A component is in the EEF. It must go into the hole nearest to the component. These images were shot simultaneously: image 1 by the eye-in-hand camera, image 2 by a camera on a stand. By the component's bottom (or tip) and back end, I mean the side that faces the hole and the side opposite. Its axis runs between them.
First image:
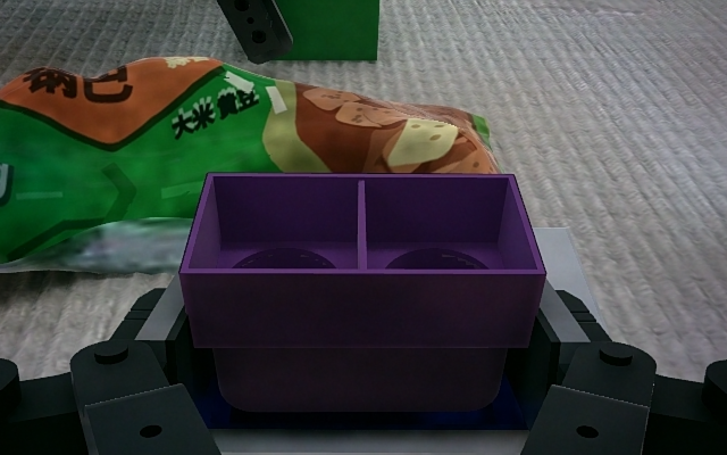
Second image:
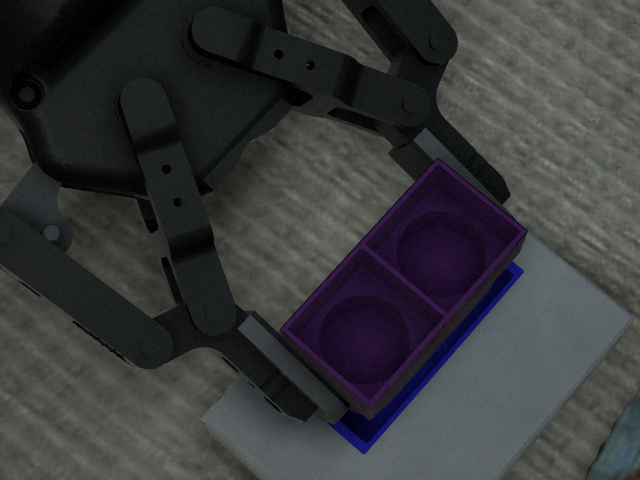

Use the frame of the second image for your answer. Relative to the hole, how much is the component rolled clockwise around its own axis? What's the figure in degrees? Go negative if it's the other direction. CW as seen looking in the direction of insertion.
+0.2

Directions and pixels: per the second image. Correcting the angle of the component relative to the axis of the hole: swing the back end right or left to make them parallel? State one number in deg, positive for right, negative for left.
-1.0

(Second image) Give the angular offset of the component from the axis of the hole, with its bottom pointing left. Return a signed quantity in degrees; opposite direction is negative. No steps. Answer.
+1.0

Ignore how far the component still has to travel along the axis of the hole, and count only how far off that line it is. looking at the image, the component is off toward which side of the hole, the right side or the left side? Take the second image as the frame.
the right side

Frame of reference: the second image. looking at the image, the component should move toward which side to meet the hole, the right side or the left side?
the left side

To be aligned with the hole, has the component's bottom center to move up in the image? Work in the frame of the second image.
no

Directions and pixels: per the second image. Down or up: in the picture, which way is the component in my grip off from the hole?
up
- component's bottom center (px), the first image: (359, 360)
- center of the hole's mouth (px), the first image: (366, 361)
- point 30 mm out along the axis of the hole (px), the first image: (372, 259)
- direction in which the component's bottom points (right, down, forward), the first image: [-0.02, 0.79, 0.61]
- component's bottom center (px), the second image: (400, 316)
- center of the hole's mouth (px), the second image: (397, 321)
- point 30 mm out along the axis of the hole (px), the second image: (398, 295)
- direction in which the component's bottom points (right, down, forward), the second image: [0.02, 0.29, 0.96]
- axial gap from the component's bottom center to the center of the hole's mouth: 1 mm
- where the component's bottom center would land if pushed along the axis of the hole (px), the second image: (400, 316)
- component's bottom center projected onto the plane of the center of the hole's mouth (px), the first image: (359, 363)
